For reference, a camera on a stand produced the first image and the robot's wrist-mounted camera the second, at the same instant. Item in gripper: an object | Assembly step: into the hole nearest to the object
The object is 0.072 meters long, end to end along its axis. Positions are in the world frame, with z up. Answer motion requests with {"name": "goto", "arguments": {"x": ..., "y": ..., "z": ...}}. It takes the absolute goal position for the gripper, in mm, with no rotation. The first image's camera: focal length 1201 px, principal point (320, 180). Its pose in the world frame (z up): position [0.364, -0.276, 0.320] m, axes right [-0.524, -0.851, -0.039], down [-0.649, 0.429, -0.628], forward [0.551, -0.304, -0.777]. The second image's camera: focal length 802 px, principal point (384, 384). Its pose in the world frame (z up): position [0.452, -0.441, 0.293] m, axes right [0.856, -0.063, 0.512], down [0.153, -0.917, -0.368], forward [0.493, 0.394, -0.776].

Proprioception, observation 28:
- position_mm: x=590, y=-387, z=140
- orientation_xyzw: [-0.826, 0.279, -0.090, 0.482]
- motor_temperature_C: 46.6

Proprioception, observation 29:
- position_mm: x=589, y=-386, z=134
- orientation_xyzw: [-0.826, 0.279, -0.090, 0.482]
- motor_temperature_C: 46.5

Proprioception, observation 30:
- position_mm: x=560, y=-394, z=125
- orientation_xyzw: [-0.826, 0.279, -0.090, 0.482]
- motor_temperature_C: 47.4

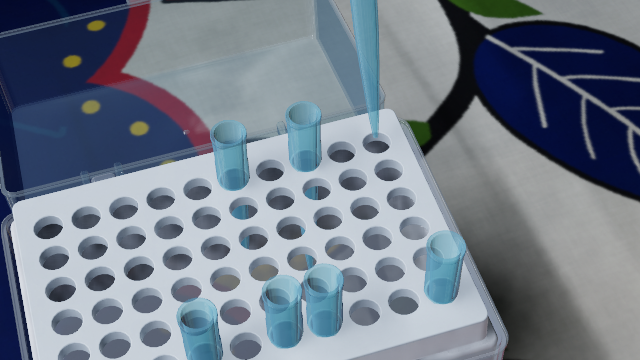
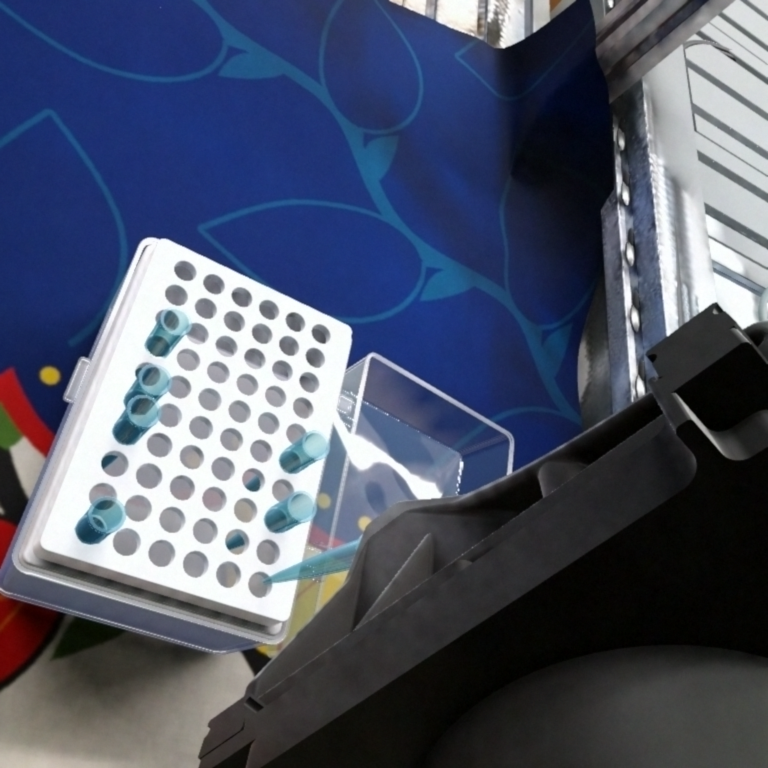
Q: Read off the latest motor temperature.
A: 47.4 C
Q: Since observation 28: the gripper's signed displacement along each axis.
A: x=-30, y=-7, z=-15
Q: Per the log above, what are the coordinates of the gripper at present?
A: x=560, y=-394, z=125
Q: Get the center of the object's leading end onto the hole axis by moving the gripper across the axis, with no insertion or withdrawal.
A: {"name": "goto", "arguments": {"x": 560, "y": -394, "z": 125}}
